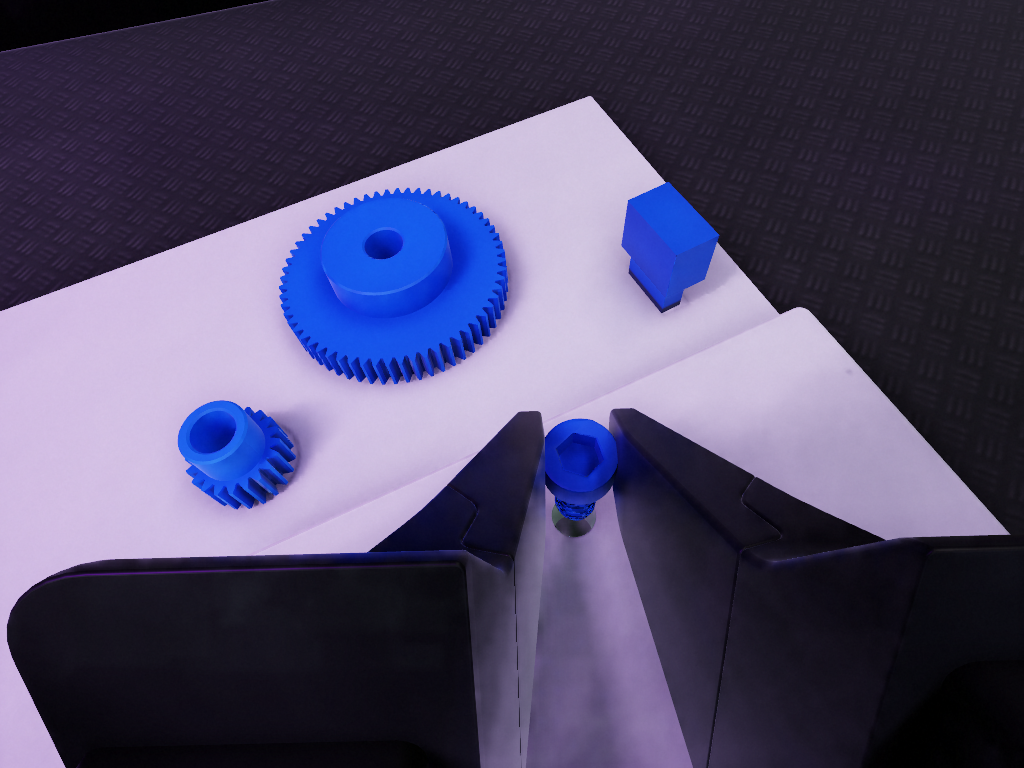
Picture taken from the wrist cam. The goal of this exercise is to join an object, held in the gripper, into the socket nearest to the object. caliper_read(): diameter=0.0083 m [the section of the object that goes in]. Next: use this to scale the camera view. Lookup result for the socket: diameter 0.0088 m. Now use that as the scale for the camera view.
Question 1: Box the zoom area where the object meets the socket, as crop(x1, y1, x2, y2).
crop(520, 430, 660, 570)
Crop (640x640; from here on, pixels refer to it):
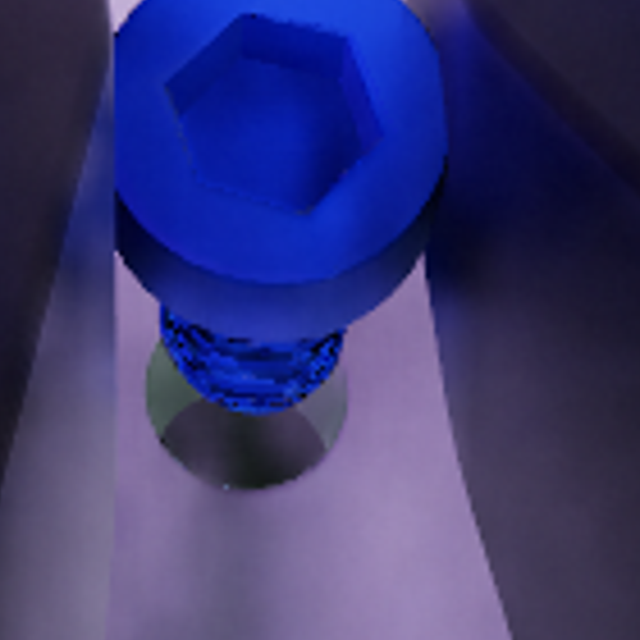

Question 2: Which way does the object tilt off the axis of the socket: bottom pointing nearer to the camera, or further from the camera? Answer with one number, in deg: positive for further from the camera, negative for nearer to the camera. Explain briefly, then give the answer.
If it were straight, the object would be seen about 19° from end-on
It's seen about 15° from end-on
Its tail end leans 19 - 15 = 4° nearer to the camera, so its bottom points further from the camera
So: 4

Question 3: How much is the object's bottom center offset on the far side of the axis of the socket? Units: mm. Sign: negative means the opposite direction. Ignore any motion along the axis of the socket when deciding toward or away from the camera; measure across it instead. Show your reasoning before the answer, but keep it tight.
Bottom at (251, 321), socket at (246, 389)
Gap along the axis ≈ 3.8 mm
Pushed straight in, it lands at (250, 349)
Its miss has a component of 40.2 px further from the camera
Scale that way ≈ 21.17 px/mm
Offset = 40.2 / 21.17 = 1.9 mm
So: 1.9
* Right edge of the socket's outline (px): (346, 397)
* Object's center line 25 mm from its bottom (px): (263, 145)
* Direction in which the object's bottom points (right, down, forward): [0.07, 0.43, 0.90]
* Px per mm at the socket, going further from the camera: 21.3
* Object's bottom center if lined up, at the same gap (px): (247, 362)
